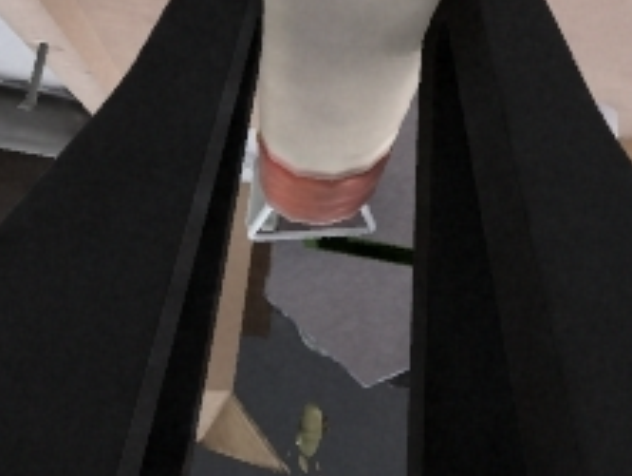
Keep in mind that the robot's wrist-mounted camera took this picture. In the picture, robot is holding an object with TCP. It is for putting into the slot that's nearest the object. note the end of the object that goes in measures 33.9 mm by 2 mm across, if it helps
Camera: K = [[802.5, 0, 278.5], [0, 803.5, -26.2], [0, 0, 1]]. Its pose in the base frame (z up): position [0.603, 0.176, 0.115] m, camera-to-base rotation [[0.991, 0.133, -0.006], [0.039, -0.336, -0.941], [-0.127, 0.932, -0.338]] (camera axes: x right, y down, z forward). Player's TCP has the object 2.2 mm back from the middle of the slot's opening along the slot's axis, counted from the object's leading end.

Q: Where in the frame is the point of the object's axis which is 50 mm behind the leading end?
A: [319, 185]
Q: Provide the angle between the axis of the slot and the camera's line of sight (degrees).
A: 9 deg
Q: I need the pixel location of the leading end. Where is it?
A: [310, 234]
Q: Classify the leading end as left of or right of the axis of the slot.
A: left
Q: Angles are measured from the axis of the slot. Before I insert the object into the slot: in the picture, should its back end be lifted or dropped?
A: Dropped
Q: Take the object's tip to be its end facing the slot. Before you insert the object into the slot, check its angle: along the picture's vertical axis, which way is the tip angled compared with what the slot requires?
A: Down
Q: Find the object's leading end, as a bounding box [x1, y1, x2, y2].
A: [255, 228, 364, 241]
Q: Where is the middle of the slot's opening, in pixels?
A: [382, 251]
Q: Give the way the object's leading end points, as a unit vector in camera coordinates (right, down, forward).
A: [-0.01, 0.49, 0.87]
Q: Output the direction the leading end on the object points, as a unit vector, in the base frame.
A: [0.05, -0.98, 0.17]
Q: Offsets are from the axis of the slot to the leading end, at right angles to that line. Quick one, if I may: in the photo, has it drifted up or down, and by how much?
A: Up, 4.3 mm
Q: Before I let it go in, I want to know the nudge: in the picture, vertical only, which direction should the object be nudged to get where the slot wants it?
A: Down
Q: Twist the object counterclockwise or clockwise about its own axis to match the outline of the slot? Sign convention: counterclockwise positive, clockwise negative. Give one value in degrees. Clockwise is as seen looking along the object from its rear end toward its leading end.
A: -13
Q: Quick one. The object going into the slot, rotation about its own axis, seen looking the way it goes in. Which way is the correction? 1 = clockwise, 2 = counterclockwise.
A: 1
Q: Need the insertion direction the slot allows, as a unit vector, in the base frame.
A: [0.00, -1.00, 0.00]
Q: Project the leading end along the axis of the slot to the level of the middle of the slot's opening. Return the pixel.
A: [309, 235]
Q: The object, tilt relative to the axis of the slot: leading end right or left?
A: right
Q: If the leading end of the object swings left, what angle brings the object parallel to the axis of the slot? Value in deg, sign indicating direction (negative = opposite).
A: +2
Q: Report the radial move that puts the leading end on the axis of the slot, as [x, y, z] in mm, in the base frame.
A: [20.1, 0.0, 1.7]
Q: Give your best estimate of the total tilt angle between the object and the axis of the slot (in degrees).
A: 10 deg
